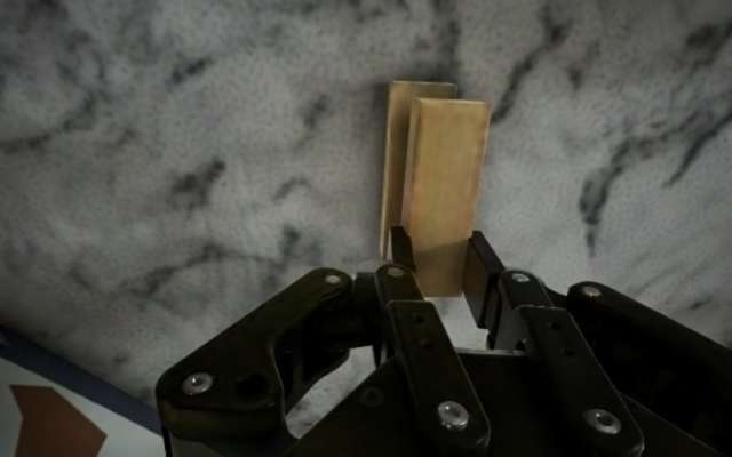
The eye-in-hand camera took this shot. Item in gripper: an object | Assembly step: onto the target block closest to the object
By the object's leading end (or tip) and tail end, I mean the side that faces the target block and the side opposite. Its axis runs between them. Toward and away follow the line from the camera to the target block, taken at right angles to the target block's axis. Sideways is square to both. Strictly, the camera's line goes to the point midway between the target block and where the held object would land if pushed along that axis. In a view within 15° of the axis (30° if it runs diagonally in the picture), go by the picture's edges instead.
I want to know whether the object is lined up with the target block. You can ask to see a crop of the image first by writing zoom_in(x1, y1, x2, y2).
zoom_in(230, 0, 570, 340)
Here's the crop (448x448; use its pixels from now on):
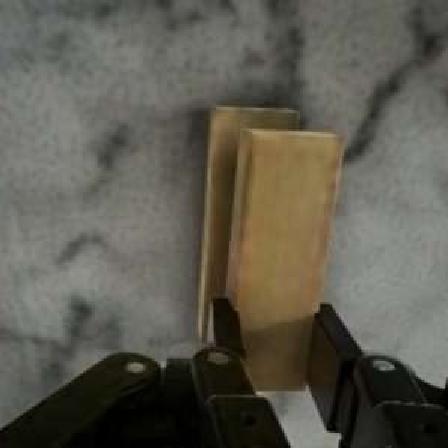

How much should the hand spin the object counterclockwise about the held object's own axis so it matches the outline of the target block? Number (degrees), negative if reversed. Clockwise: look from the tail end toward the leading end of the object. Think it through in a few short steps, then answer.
Across its leading end, its midline runs from (228, 258) to (308, 259)
Matched to the target block, that would run from (228, 259) to (308, 259)
So it's rolled about 1° clockwise
=> 1

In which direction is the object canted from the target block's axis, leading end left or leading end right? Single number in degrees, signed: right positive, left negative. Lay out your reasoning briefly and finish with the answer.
Leading end at (268, 259)
10 mm back along its center line: (277, 269)
If it were straight, that would be at (275, 270)
The difference has a component of 2.2 px right
At about 3.61 px/mm, that's 2.2 / 3.61 = 0.6 mm
Its tail end leans asin(0.6 / 10) = 3° that way, so its leading end points left
=> -3

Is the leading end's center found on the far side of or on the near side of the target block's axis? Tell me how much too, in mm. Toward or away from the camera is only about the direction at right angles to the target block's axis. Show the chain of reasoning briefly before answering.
Leading end at (268, 259), target block at (246, 236)
Gap along the axis ≈ 8.2 mm
Pushed straight on, it lands at (263, 250)
Its miss has a component of 20.9 px to the far side
Scale that way ≈ 3.04 px/mm
Offset = 20.9 / 3.04 = 6.9 mm
=> Far side, 6.9 mm

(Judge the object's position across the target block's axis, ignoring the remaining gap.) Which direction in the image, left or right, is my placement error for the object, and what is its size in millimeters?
Right, 2.2 mm

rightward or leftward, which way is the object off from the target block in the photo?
rightward

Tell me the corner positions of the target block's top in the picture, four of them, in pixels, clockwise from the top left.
(213, 107), (301, 110), (274, 345), (199, 344)

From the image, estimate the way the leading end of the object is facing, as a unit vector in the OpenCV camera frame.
[-0.10, -0.37, 0.92]

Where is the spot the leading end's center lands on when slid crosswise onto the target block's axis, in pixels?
(250, 244)
